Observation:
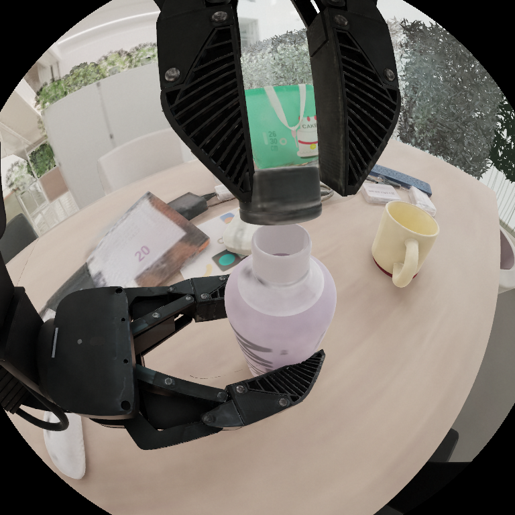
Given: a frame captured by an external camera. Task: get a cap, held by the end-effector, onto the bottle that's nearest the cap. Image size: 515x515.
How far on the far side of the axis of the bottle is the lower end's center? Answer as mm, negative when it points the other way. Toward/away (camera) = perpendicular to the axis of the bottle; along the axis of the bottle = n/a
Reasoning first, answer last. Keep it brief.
Lower end at (281, 213), bottle at (281, 237)
Gap along the axis ≈ 11.0 mm
Pushed straight on, it lands at (281, 236)
Its miss has a component of 0.9 px farther from the camera
Scale that way ≈ 1.55 px/mm
Offset = 0.9 / 1.55 = 0.6 mm
So: +0.6
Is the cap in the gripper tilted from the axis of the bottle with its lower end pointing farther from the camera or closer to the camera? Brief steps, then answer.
If it were straight, the cap would be seen about 57° from end-on
It's seen about 76° from end-on
Its top leans 76 - 57 = 19° farther from the camera, so its lower end points closer to the camera
So: Closer
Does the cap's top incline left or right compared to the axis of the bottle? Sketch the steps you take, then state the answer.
Lower end at (281, 213)
10 mm back along its center line: (278, 187)
If it were straight, that would be at (280, 189)
The difference has a component of 2.0 px left
At about 2.82 px/mm, that's 2.0 / 2.82 = 0.7 mm
Its top leans asin(0.7 / 10) = 4° that way, so its lower end points right
So: Left
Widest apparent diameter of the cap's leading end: 82 px
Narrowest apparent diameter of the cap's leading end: 20 px
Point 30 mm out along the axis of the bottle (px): (280, 166)
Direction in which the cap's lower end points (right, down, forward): [0.11, 0.89, 0.43]
